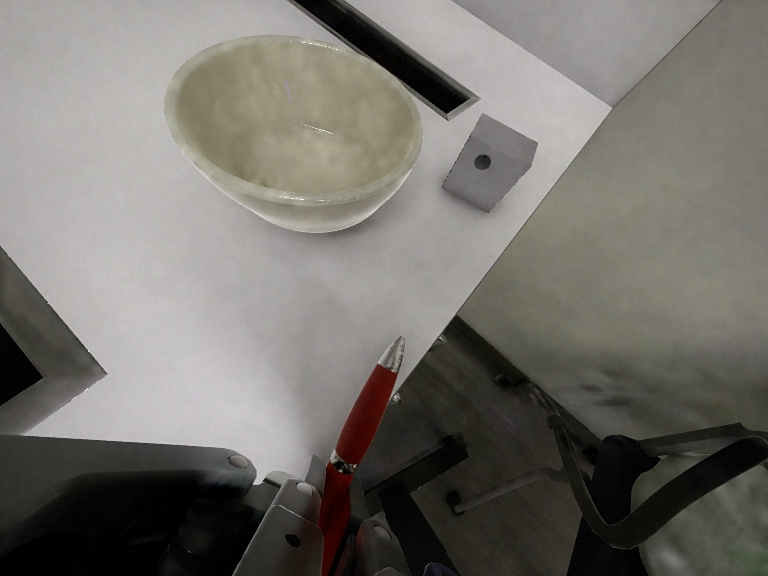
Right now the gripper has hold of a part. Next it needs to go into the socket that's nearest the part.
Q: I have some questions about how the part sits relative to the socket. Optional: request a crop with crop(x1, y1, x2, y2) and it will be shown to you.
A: crop(240, 110, 650, 520)
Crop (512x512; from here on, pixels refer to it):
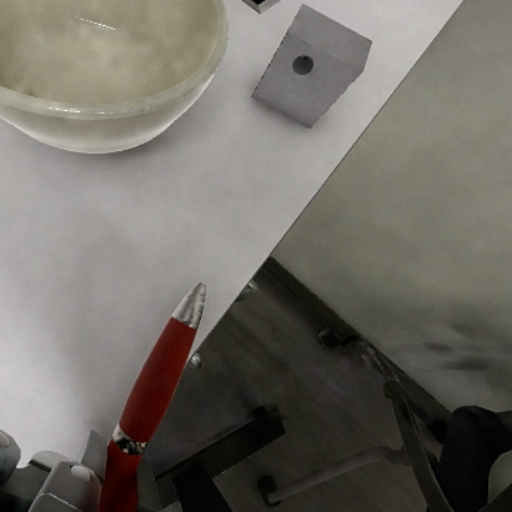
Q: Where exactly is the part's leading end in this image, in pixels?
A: (202, 283)
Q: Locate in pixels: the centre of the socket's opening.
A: (302, 65)
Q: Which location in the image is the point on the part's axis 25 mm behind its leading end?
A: (171, 351)
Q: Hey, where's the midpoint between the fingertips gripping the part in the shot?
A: (104, 481)
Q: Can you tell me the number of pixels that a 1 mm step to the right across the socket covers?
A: 1.7
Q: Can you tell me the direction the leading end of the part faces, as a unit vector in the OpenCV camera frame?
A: [0.44, -0.87, 0.20]
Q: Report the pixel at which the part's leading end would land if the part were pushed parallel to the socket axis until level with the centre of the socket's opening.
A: (309, 50)
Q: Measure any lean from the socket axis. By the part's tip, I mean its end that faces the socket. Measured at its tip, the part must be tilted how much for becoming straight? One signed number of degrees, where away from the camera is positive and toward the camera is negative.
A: +12°
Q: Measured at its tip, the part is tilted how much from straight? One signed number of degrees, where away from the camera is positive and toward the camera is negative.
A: -12°
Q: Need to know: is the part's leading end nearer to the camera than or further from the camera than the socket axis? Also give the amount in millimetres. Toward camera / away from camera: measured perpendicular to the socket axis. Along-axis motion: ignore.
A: 9 mm nearer
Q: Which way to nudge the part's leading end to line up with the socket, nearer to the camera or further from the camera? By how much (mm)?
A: 9 mm further
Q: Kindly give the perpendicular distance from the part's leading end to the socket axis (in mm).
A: 9
